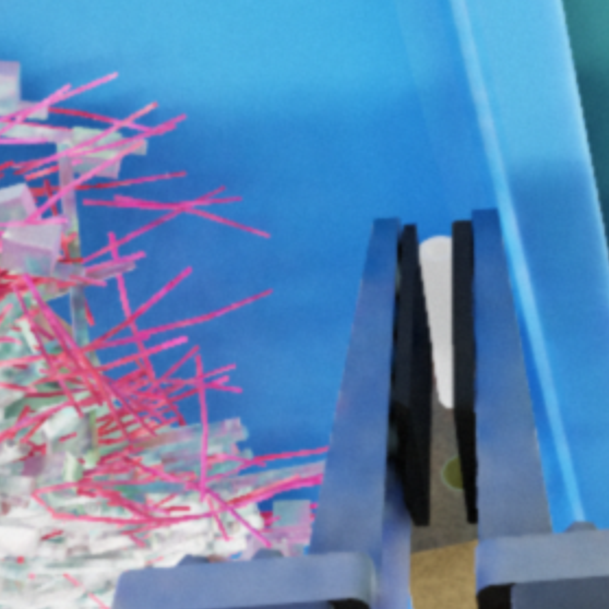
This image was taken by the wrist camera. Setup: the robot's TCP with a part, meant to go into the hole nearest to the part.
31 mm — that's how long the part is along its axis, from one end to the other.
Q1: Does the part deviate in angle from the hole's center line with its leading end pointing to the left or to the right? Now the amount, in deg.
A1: 1° right
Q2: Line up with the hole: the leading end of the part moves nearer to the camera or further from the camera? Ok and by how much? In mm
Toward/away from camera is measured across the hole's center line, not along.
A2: 3.1 mm further
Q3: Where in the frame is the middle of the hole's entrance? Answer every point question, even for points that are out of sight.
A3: [465, 471]
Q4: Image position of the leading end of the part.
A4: [457, 395]
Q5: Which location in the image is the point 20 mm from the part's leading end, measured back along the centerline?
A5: [445, 303]
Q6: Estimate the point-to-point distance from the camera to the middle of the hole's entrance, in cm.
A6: 23.9 cm
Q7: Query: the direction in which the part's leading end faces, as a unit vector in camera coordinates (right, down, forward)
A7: [0.07, 0.82, 0.56]
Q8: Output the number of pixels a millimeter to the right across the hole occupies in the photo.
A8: 5.6
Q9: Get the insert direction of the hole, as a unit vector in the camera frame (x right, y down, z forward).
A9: [0.06, 0.83, 0.55]
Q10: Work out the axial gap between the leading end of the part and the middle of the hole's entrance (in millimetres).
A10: 21.5
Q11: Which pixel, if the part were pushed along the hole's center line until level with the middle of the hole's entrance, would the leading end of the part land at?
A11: [467, 484]
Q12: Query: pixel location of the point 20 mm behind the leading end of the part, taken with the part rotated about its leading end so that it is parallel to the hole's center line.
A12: [447, 302]
